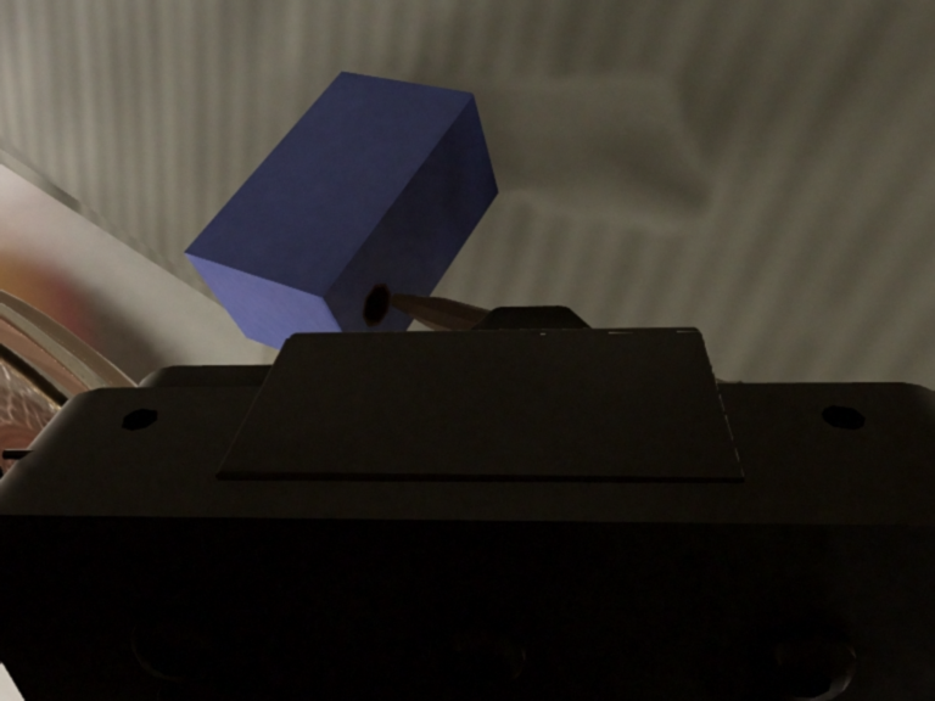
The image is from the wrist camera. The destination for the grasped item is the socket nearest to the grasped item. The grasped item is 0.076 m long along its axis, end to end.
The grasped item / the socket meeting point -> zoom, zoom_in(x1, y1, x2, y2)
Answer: zoom_in(320, 180, 520, 380)
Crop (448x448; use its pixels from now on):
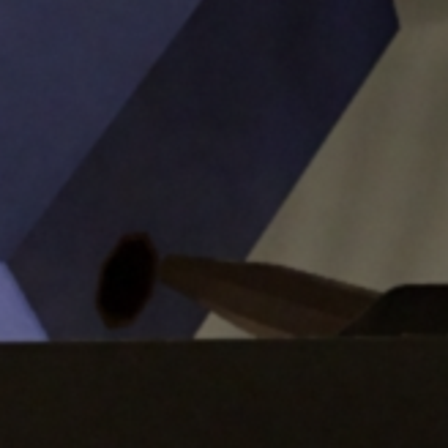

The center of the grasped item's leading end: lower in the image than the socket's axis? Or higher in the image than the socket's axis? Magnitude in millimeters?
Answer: higher, 2.3 mm

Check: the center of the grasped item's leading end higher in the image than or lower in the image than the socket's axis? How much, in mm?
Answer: higher, 2.3 mm

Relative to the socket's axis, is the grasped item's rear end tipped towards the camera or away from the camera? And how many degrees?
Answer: towards, 6°

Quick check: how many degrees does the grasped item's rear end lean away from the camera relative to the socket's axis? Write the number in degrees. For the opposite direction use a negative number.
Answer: -6

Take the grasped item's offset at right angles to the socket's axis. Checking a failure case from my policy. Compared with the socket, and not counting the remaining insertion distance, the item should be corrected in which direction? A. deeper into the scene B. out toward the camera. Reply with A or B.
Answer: A

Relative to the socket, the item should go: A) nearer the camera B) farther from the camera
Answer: B

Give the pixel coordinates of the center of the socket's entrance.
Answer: (127, 280)

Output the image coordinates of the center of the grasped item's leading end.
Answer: (166, 267)

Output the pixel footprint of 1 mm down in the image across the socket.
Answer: 10.3

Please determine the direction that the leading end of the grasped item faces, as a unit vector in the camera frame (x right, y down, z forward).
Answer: [-0.80, -0.27, 0.54]

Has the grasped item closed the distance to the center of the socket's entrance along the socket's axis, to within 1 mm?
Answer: no

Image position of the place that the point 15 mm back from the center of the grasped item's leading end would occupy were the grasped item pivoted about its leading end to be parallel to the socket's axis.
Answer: (299, 309)

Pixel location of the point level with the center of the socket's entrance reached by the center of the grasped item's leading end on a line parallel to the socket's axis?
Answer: (123, 254)
